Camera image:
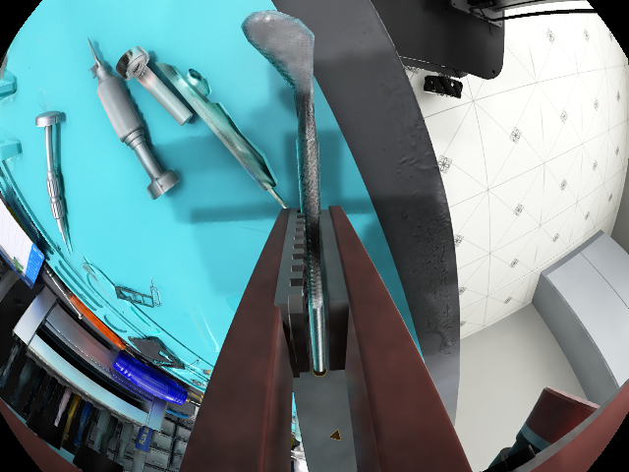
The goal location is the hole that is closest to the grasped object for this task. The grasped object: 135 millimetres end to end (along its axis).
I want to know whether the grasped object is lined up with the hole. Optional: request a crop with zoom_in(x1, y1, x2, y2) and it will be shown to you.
zoom_in(260, 320, 360, 420)
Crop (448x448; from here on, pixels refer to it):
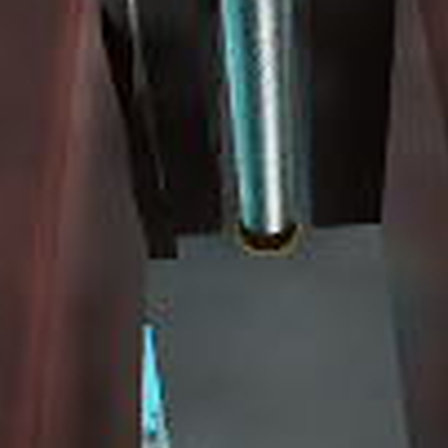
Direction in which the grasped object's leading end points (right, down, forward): [0.04, 0.87, 0.49]
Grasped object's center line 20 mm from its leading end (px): (261, 114)
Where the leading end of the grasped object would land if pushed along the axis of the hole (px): (267, 222)
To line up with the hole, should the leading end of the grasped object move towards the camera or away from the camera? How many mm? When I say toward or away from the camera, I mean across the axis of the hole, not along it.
0.8 mm towards
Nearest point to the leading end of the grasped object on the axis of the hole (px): (267, 223)
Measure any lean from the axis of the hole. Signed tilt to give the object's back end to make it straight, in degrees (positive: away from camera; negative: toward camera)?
-4.0°
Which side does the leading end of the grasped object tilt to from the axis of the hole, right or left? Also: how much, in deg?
1.4 degrees right
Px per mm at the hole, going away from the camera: 8.0
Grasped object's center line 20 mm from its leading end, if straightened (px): (266, 126)
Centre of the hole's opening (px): (267, 228)
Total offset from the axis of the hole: 0.8 mm
